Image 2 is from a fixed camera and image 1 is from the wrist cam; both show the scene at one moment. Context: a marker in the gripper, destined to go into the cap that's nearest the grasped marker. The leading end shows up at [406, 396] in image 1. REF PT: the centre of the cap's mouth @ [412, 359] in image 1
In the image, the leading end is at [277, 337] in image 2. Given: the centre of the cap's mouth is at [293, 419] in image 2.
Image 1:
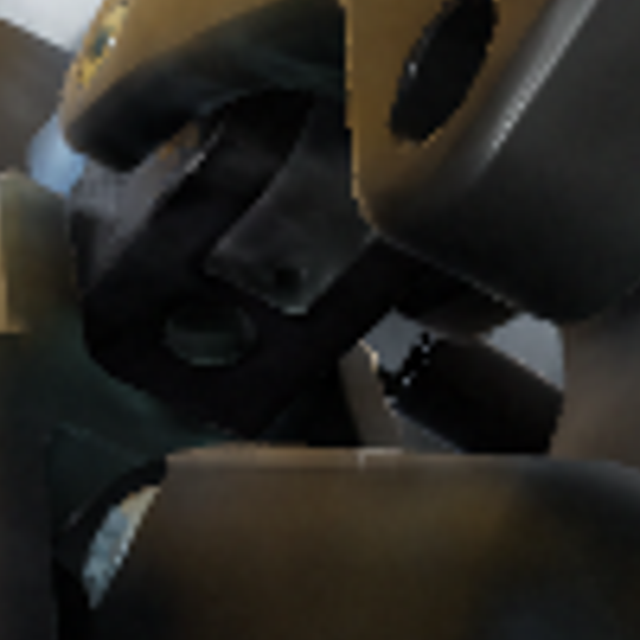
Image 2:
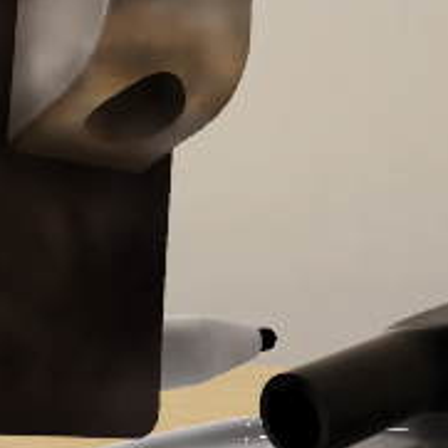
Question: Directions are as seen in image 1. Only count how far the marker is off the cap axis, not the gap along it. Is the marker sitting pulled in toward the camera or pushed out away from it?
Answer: Pulled in toward the camera, 8.2 mm.

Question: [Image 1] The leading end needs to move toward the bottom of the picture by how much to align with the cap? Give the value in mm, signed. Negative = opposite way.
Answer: -3.0

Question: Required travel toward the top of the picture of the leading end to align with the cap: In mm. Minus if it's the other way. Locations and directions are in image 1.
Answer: 3.0

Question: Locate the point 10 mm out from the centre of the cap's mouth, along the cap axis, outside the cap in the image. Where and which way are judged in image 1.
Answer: [316, 300]

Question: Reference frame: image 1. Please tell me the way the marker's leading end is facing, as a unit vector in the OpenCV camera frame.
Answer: [0.86, 0.48, 0.17]

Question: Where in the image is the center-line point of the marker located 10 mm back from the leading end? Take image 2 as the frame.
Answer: [206, 347]

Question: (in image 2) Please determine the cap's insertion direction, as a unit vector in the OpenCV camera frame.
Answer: [0.74, -0.19, 0.64]

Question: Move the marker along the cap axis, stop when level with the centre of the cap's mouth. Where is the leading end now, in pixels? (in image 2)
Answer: [277, 337]

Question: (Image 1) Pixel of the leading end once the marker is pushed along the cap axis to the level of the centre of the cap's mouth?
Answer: [406, 396]
